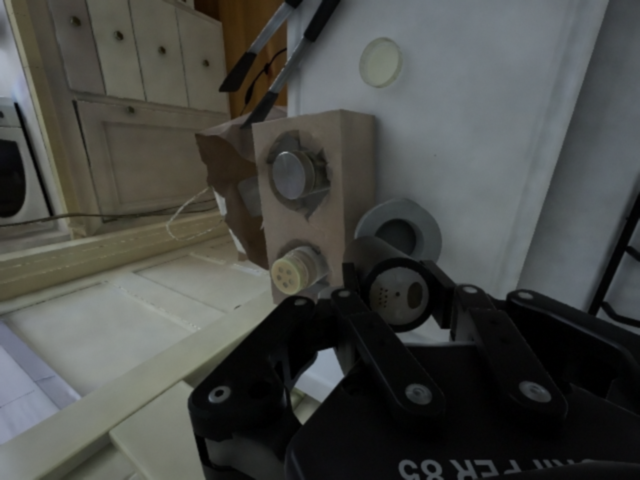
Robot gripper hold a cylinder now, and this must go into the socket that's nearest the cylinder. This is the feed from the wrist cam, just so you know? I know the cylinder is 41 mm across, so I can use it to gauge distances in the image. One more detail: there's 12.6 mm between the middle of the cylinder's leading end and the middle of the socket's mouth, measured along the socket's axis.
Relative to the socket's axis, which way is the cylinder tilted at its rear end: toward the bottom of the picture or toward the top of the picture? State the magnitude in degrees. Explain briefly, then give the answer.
Leading end at x=367, y=260
50 mm back along its center line: x=380, y=276
If it were straight, that would be at x=373, y=273
The difference has a component of 2.4 px toward the bottom of the picture
At about 1.56 px/mm, that's 2.4 / 1.56 = 1.5 mm
Its rear end leans asin(1.5 / 50) = 2° that way, so its leading end points toward the top of the picture
Answer: Down, 2°

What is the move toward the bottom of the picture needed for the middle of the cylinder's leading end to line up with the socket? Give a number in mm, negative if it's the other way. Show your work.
Leading end at x=367, y=260, socket at x=398, y=243
Gap along the axis ≈ 12.6 mm
Pushed straight in, it lands at x=366, y=258
Its miss has a component of 15.2 px toward the bottom of the picture
Scale that way ≈ 1.17 px/mm
Offset = 15.2 / 1.17 = 13.0 mm
Answer: -13.0

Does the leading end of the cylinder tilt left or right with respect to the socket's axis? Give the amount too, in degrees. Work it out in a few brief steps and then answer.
Leading end at x=367, y=260
50 mm back along its center line: x=380, y=276
If it were straight, that would be at x=373, y=273
The difference has a component of 6.3 px right
At about 1.61 px/mm, that's 6.3 / 1.61 = 3.9 mm
Its rear end leans asin(3.9 / 50) = 4° that way, so its leading end points left
Answer: Left, 4°
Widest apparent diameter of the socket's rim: 51 px
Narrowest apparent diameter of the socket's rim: 49 px
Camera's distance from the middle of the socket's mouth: 24.2 cm
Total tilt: 5°
